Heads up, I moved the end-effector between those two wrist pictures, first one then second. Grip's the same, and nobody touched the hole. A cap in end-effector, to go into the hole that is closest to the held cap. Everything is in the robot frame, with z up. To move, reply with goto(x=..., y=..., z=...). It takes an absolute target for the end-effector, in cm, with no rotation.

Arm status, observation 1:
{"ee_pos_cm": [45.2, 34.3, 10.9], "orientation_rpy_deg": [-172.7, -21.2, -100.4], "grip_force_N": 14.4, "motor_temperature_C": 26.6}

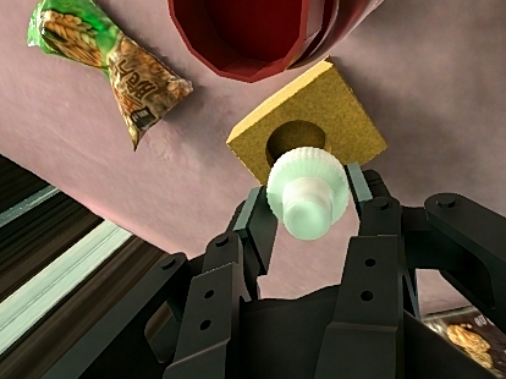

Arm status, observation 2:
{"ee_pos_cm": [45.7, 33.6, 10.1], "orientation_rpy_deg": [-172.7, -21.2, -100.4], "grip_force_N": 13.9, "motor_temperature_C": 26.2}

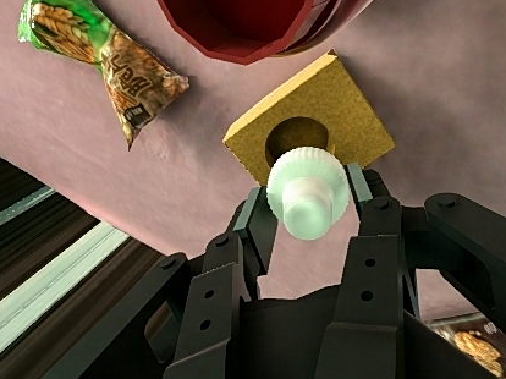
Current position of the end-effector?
[45.7, 33.6, 10.1]
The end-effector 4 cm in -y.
goto(x=45.7, y=29.6, z=10.1)
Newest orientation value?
[-172.7, -21.2, -100.4]
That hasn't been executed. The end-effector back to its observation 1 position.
goto(x=45.2, y=34.3, z=10.9)
